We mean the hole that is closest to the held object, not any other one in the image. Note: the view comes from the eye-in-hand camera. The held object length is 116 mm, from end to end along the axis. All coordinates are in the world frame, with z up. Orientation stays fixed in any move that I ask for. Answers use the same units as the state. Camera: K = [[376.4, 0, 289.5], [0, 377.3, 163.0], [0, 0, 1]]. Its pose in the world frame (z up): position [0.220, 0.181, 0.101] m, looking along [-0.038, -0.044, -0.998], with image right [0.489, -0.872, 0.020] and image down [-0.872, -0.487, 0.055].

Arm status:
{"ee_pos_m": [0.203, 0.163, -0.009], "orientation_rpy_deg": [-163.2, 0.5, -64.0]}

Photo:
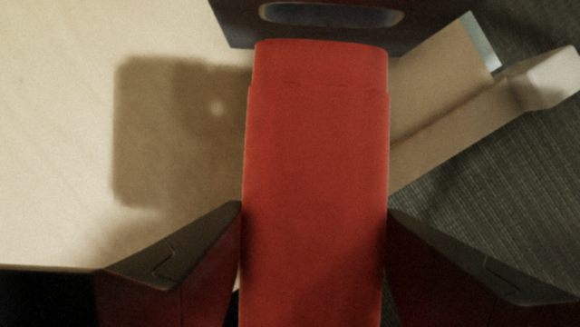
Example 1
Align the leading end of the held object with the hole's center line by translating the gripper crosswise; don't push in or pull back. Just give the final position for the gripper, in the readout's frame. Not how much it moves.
[0.204, 0.160, -0.015]
